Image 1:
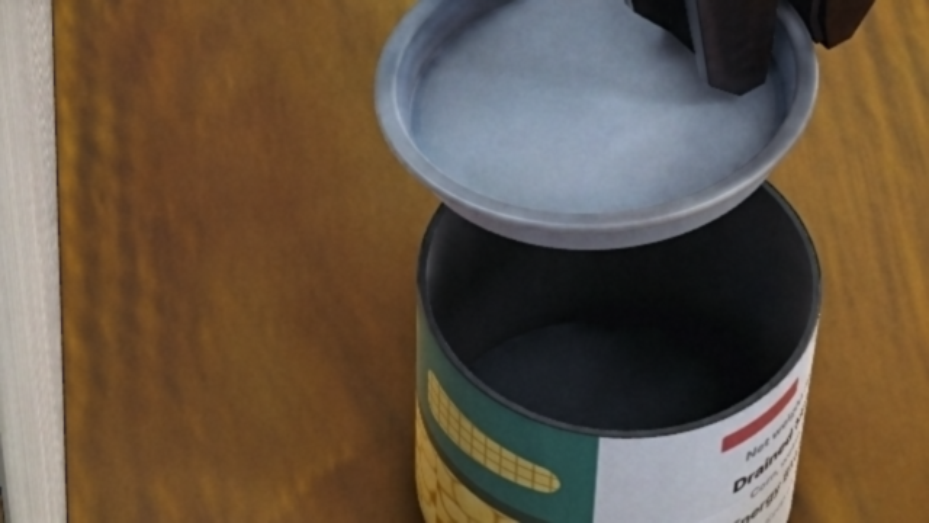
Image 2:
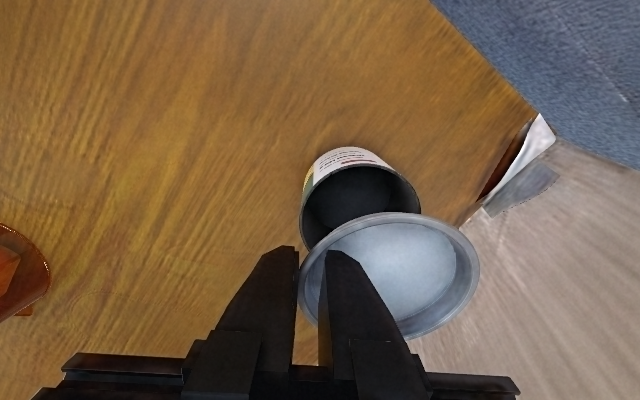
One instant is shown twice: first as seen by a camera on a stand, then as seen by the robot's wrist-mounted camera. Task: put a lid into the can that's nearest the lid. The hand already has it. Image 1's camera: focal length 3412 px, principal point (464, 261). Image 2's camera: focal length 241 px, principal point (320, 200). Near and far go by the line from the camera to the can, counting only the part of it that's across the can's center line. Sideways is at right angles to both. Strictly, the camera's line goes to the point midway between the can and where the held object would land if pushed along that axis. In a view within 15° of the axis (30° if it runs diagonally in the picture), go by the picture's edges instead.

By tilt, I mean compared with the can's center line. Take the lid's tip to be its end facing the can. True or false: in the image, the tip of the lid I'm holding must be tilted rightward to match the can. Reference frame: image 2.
False
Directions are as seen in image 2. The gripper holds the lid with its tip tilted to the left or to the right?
The tip is tilted to the right.
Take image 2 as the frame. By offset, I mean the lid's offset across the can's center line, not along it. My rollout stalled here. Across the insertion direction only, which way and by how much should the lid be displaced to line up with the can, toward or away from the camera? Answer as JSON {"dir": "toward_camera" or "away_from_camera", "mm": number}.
{"dir": "toward_camera", "mm": 5.4}
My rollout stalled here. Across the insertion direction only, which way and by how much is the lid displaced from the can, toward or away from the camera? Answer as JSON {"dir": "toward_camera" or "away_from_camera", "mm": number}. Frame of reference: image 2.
{"dir": "away_from_camera", "mm": 5.4}
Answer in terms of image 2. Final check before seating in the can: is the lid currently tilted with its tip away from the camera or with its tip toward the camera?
It is tilted with its tip 7° toward the camera.
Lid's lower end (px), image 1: (597, 115)
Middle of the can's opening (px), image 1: (619, 276)
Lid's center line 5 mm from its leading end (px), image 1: (596, 91)
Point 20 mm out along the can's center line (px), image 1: (625, 193)
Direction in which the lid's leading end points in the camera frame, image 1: [0.07, 0.71, 0.70]
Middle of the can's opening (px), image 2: (360, 223)
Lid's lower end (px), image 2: (380, 274)
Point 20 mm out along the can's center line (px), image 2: (367, 243)
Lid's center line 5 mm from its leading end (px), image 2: (384, 284)
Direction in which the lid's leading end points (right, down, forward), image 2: [-0.02, -0.48, 0.88]
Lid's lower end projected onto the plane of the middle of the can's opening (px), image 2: (364, 231)
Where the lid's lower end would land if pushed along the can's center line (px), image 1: (587, 266)
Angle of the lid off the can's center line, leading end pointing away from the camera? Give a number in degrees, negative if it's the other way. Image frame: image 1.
-5
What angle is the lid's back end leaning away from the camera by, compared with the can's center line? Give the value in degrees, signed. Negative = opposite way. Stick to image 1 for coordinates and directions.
5
